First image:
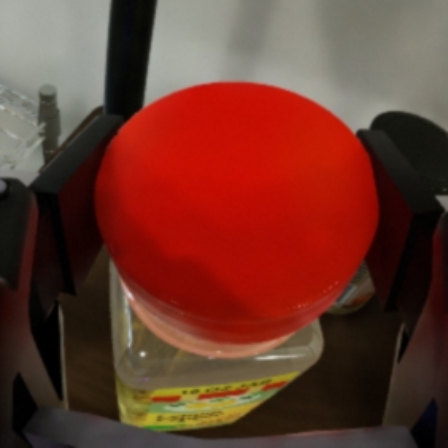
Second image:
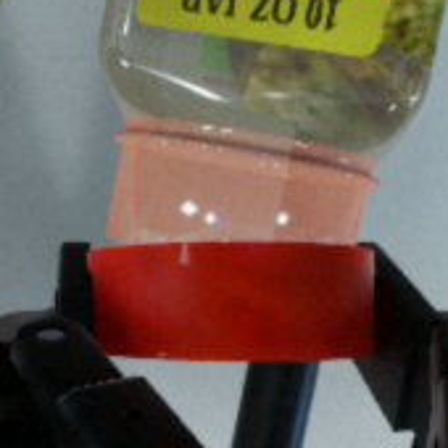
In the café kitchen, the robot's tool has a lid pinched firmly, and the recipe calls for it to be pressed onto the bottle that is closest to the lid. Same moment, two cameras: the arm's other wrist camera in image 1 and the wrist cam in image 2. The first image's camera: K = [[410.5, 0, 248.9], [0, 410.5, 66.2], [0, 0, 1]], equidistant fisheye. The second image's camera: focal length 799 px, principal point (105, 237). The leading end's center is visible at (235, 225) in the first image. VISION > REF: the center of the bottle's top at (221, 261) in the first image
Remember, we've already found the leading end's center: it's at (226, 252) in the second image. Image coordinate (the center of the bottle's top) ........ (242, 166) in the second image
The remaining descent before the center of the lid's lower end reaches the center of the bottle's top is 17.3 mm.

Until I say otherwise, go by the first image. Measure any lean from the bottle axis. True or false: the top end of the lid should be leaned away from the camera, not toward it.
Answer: True

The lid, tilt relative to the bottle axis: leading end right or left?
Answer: Right

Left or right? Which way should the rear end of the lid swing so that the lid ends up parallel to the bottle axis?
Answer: Right

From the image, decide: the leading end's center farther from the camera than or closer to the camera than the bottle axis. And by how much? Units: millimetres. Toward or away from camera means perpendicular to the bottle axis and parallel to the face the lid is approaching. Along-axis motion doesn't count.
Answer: 0.7 mm closer

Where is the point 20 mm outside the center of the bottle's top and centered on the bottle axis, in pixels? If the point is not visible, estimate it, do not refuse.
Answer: (238, 216)

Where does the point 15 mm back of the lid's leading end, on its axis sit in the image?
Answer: (237, 189)

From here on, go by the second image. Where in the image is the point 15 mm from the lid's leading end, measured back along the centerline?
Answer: (226, 329)

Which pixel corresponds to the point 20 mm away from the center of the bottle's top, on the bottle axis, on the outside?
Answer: (222, 265)

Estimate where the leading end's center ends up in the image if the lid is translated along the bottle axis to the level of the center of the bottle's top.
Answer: (244, 166)

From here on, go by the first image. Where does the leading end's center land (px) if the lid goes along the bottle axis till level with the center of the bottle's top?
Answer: (220, 263)
